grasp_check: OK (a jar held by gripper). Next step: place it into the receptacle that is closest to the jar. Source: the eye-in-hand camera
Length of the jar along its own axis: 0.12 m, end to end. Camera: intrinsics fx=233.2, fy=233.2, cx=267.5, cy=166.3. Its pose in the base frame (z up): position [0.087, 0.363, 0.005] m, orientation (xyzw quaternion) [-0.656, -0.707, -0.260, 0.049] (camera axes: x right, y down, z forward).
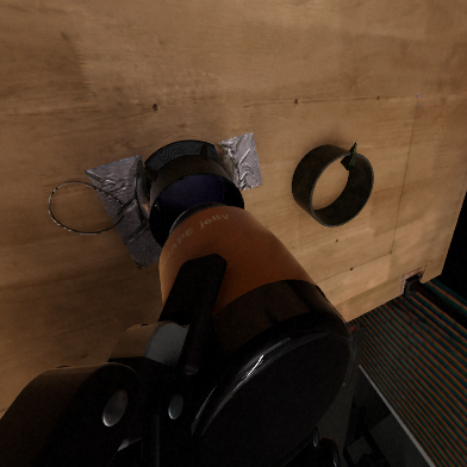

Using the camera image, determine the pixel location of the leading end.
(207, 234)
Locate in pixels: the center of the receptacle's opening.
(200, 216)
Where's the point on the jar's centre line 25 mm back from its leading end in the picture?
(215, 253)
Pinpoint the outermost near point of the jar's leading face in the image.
(196, 204)
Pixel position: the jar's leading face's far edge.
(216, 262)
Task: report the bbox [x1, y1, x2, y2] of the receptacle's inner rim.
[151, 175, 242, 254]
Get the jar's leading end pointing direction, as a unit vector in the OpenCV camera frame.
[-0.44, -0.27, 0.86]
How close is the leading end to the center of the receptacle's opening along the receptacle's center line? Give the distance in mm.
23.7 mm
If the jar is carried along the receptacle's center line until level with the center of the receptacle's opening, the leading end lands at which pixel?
(202, 219)
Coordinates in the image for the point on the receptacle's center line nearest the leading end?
(205, 231)
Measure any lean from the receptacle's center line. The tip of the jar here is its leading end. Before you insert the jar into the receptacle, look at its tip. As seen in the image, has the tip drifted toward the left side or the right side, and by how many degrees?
The left side, 2.5 degrees
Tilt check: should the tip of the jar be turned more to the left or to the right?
right
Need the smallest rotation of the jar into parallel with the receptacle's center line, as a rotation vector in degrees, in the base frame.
[2, 2, 0]
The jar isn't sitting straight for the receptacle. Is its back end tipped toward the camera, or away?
Toward
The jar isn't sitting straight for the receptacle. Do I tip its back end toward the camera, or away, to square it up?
Away
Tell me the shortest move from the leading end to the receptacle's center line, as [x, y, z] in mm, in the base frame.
[-3.1, -1.3, 0.0]
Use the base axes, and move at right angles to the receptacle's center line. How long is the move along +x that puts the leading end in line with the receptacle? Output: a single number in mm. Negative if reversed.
-3.1
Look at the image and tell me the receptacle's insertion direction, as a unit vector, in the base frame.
[0.00, 0.00, -1.00]
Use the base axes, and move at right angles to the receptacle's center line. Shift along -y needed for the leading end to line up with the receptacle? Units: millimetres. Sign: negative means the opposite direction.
1.3
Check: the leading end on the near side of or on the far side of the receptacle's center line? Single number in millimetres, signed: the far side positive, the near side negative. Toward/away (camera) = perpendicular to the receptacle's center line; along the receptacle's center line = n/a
3.4
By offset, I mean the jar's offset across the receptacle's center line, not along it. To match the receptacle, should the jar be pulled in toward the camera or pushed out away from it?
Pulled in
